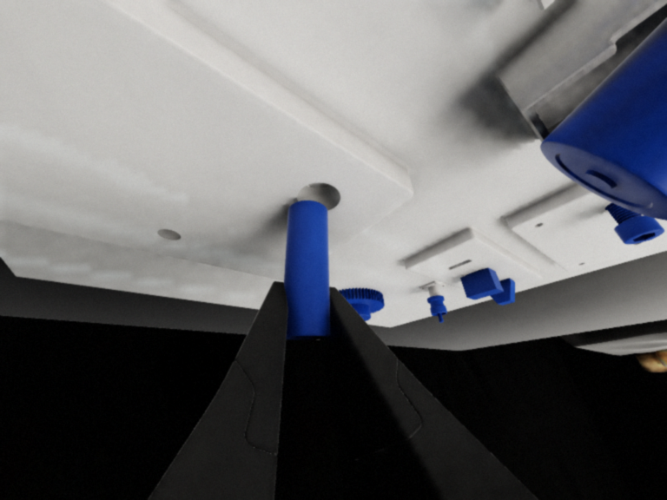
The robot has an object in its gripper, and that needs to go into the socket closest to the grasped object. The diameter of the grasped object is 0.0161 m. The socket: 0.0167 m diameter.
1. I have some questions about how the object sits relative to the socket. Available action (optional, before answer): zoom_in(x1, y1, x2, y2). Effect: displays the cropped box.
zoom_in(170, 120, 420, 370)
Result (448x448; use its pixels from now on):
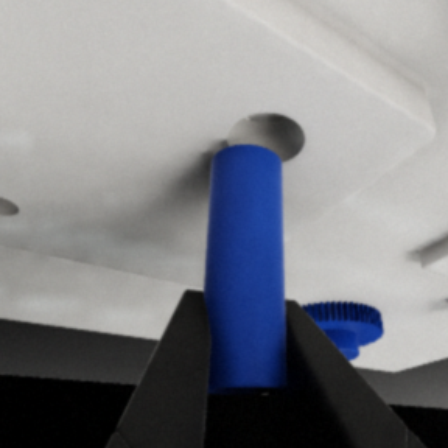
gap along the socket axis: 2 mm
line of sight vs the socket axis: 48 deg
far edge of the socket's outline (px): (265, 165)

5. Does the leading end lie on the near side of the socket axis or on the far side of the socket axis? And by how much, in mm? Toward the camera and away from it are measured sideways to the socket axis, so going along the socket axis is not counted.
6 mm to the far side

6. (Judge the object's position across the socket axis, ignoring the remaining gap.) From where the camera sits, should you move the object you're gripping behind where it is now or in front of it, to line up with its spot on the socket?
In front
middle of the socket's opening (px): (266, 141)
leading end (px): (247, 163)
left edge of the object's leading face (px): (211, 163)

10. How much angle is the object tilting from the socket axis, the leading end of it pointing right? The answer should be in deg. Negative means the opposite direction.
1

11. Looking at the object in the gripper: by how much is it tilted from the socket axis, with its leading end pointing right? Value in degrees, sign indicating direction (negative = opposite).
1

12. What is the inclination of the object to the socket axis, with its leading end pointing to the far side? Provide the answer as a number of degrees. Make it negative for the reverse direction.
-5

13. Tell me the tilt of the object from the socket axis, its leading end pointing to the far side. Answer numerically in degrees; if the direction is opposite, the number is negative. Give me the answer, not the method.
-5
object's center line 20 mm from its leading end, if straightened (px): (247, 240)
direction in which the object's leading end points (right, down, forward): [-0.03, -0.91, 0.42]
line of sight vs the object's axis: 56 deg
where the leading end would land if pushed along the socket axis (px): (247, 157)
